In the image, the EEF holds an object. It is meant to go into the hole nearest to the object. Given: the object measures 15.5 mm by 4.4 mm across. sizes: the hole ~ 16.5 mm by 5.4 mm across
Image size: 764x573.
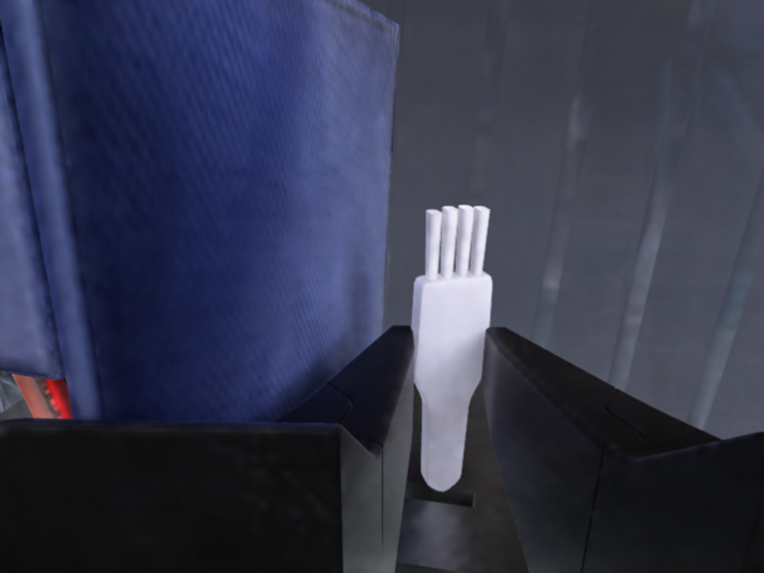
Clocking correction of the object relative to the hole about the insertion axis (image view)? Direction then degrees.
CW 27 deg
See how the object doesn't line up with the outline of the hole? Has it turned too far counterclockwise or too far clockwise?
counterclockwise
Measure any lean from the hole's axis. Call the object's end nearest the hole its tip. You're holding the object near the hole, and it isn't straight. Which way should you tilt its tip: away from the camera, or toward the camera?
toward
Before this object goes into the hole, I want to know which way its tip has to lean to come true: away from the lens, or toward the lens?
Toward the lens
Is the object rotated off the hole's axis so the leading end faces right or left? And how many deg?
1° right
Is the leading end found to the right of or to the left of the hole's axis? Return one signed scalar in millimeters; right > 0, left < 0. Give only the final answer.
0.5
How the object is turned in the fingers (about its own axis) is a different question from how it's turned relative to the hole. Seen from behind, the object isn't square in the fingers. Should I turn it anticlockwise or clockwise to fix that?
clockwise
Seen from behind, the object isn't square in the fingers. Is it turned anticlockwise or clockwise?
anticlockwise
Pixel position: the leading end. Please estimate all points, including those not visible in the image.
(440, 486)
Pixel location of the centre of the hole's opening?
(437, 493)
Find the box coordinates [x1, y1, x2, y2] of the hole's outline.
[398, 480, 474, 507]
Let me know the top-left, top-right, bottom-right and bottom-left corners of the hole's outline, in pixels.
(401, 480), (474, 490), (474, 507), (398, 496)
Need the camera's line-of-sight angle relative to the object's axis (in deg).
48
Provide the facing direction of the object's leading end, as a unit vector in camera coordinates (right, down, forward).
[-0.01, 0.93, 0.38]
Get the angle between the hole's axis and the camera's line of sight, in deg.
50
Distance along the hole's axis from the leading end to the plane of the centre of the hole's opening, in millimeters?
2.2 mm
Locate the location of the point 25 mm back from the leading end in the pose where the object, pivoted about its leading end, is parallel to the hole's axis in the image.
(448, 386)
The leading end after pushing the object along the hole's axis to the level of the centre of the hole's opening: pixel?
(439, 494)
